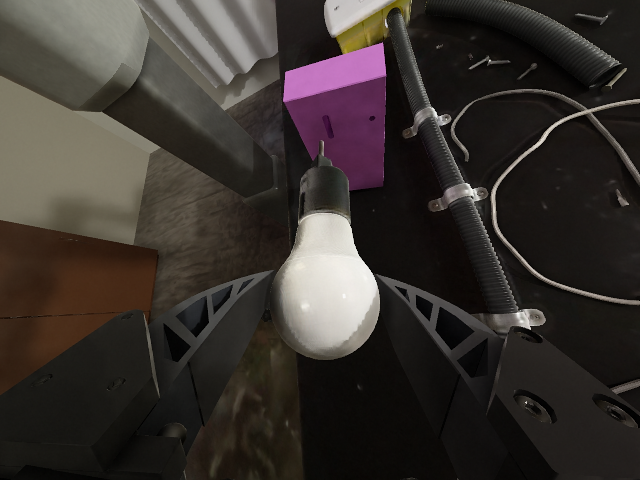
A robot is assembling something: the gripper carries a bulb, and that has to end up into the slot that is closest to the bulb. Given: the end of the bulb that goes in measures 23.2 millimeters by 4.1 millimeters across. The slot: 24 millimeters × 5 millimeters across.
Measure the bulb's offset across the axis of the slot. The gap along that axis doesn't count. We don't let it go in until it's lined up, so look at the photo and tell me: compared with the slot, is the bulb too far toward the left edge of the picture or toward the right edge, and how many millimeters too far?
Toward the left edge, 3.0 mm
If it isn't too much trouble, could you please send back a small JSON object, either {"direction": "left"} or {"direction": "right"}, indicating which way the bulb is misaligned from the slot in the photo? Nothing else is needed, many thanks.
{"direction": "left"}
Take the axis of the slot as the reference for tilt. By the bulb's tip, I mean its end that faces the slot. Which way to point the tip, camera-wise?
Toward the camera.
